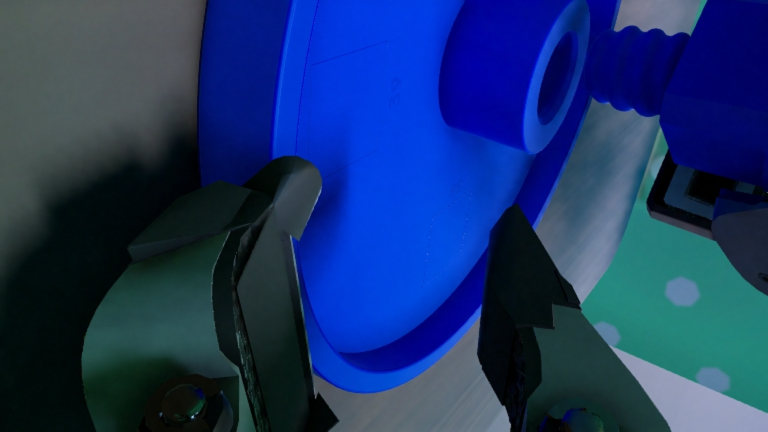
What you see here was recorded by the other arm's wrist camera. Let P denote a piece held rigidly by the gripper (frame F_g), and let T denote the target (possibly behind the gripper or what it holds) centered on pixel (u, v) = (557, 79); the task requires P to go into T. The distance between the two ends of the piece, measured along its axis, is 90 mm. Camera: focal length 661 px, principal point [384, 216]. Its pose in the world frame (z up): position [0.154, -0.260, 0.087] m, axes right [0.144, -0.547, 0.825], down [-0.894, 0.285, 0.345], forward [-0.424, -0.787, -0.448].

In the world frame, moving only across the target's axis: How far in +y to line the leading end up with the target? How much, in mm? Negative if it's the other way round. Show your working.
Move down in the image ≈ 6.9 mm, along [-0.98, 0.18, 0.00]
Move away from the camera ≈ -4.0 mm, along [-0.18, -0.98, 0.00]
y: 6.9 × 0.18 + -4.0 × -0.98 = 5.2 mm
=> +5.2

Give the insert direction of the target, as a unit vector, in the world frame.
[0.00, 0.00, -1.00]

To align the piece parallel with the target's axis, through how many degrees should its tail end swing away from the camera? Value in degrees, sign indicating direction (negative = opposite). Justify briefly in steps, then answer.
If it were straight, the piece would be seen about 76° from end-on
It's seen about 67° from end-on
Its tail end leans 76 - 67 = 9° toward the camera, so its leading end points away from the camera
=> +9

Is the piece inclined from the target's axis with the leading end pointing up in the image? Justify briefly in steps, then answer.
Leading end at [596, 61]
30 mm back along its center line: [711, 83]
If it were straight, that would be at [712, 90]
The difference has a component of 6.0 px up in the image
At about 4.25 px/mm, that's 6.0 / 4.25 = 1.4 mm
Its tail end leans asin(1.4 / 30) = 3° that way, so its leading end points down in the image
=> no

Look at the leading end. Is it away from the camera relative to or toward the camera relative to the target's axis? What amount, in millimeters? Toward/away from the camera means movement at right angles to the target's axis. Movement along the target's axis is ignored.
away, 4.0 mm

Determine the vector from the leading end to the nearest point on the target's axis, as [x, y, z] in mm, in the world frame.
[-6.1, 5.2, 0.0]

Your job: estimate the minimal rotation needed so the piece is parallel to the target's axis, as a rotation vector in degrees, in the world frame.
[8, -4, 0]

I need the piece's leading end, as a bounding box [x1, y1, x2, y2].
[580, 28, 611, 94]

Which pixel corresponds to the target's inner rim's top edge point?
[572, 31]

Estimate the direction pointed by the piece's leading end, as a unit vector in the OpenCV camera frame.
[-0.75, -0.31, 0.58]

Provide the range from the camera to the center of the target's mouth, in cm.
19.1 cm

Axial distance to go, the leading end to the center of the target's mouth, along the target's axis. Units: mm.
7.7 mm

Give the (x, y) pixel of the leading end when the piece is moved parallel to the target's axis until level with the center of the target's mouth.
[569, 55]
